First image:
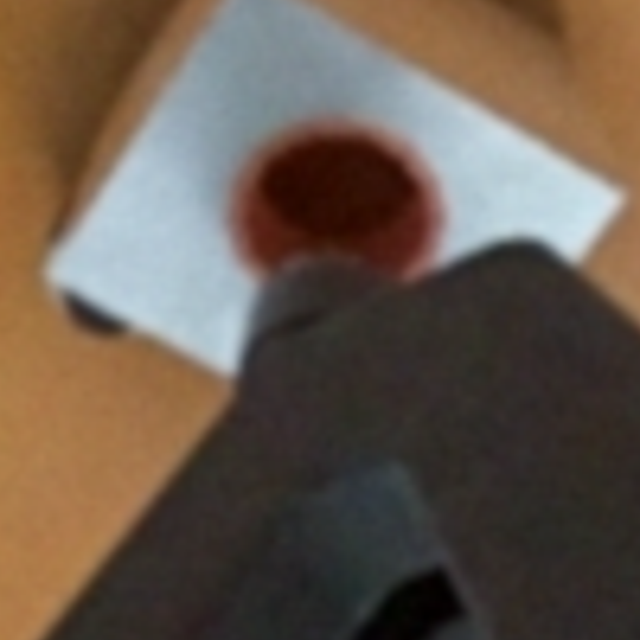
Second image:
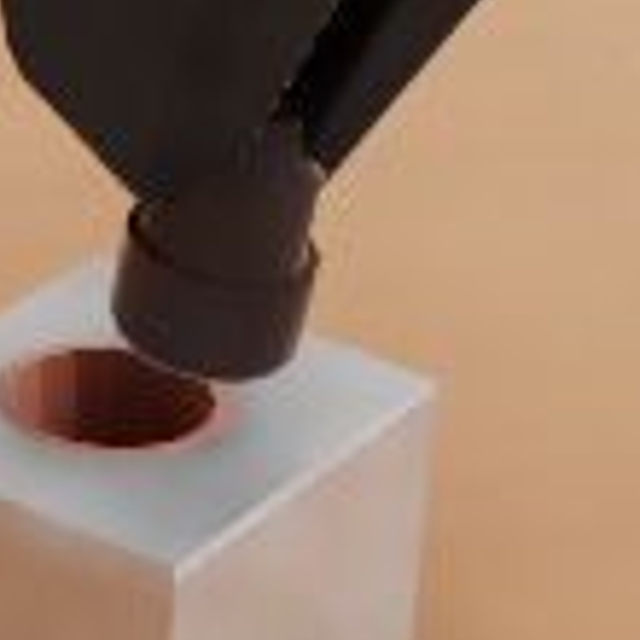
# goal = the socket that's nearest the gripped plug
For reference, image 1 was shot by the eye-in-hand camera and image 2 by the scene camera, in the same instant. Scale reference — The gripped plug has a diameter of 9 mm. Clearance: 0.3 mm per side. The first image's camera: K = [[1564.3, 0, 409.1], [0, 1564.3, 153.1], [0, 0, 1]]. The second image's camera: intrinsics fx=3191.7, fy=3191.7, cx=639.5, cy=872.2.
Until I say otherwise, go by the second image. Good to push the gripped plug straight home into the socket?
No. Tilt the gripped plug's tail end 8.0° to the left, pivoting on its leading end. Shift the gripped plug 4 mm to the left. Then push it straight in.
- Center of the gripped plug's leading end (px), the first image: (332, 319)
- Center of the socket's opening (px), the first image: (336, 220)
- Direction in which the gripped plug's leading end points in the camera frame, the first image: [0.00, -0.51, 0.86]
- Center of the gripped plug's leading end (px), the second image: (200, 343)
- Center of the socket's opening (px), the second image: (113, 396)
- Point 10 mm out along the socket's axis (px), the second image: (120, 205)
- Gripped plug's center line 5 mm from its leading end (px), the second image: (221, 250)
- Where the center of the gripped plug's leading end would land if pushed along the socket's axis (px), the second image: (197, 405)
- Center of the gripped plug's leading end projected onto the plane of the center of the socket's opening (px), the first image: (333, 289)

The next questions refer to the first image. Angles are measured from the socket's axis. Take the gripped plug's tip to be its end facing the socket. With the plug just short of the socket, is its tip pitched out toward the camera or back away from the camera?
Out toward the camera

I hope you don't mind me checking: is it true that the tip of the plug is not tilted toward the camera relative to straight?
No
